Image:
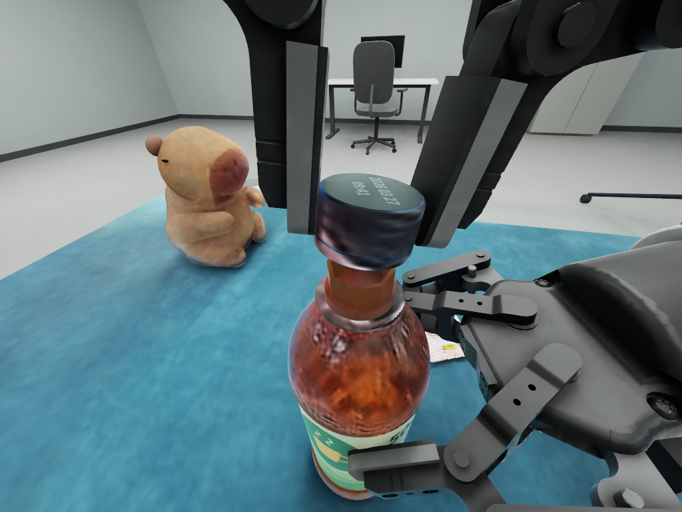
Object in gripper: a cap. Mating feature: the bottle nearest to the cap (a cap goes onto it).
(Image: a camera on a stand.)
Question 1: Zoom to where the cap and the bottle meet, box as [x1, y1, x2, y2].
[290, 120, 490, 320]
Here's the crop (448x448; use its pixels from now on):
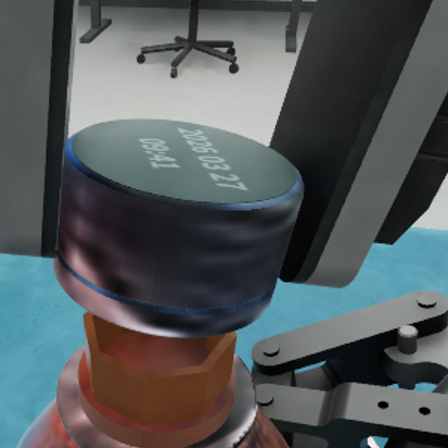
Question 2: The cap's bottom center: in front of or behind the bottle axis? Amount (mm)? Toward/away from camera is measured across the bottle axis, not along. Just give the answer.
3.8 mm in front
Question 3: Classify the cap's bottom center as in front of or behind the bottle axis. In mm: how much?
3.8 mm in front
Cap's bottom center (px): (162, 270)
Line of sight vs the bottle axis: 50°
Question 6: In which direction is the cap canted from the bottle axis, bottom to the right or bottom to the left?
Left
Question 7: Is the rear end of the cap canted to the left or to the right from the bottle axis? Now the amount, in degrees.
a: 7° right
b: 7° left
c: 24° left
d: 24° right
a
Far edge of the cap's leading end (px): (163, 222)
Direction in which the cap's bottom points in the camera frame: [-0.11, 0.81, 0.57]
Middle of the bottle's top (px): (157, 323)
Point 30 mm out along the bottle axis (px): (165, 127)
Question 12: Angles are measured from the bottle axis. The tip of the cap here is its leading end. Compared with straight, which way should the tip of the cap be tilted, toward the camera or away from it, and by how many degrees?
Away from the camera, 4°
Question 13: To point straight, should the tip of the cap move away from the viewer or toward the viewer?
away
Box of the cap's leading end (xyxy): [53, 220, 270, 339]
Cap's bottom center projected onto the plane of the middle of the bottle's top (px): (159, 340)
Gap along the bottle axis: 12.4 mm
